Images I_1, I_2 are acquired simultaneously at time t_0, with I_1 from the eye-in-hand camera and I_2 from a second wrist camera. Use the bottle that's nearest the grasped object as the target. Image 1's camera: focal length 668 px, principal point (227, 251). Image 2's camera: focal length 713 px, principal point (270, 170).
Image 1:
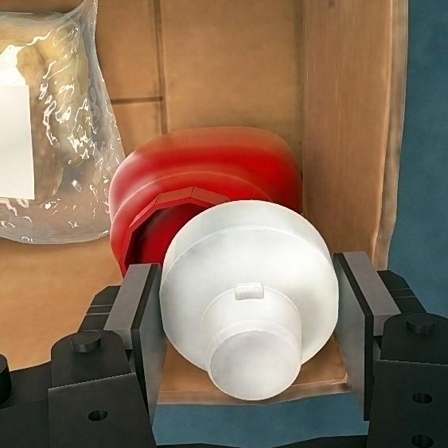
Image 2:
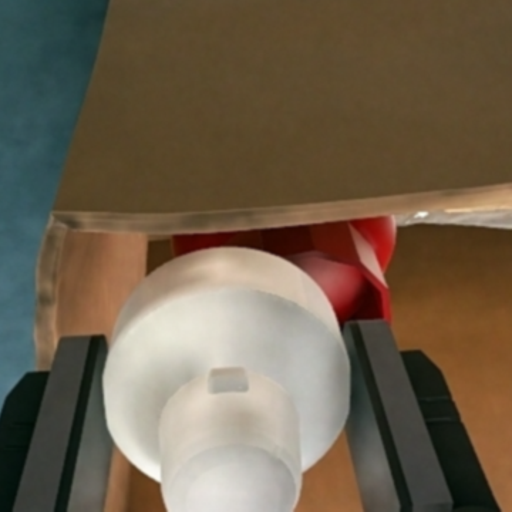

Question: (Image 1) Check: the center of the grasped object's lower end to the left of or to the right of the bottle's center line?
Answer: Right
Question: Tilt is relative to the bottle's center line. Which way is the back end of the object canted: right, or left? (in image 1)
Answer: It's canted right.
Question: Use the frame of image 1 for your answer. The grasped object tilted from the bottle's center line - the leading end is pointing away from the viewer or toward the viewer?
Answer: Toward
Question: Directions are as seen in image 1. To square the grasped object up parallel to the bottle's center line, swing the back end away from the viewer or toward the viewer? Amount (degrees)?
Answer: 11° toward
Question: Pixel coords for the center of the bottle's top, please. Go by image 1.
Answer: (188, 265)
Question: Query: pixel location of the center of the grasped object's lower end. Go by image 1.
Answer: (247, 276)
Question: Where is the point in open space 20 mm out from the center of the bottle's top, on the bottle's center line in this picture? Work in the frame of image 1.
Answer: (181, 292)
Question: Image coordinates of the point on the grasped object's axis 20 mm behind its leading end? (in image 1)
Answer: (250, 322)
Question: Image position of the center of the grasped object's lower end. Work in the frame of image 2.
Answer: (226, 348)
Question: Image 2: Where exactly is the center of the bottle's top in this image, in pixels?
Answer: (302, 324)
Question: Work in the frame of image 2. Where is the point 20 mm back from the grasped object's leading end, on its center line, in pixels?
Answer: (229, 420)
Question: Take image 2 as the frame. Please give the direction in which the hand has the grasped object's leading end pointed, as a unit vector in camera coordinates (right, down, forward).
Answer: [-0.08, -0.34, 0.94]
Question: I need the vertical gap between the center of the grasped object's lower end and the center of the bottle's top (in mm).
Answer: 6.2
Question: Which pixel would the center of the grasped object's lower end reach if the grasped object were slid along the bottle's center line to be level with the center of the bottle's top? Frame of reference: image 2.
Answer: (225, 324)
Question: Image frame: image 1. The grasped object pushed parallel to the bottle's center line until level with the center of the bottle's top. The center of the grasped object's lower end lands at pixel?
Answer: (247, 268)
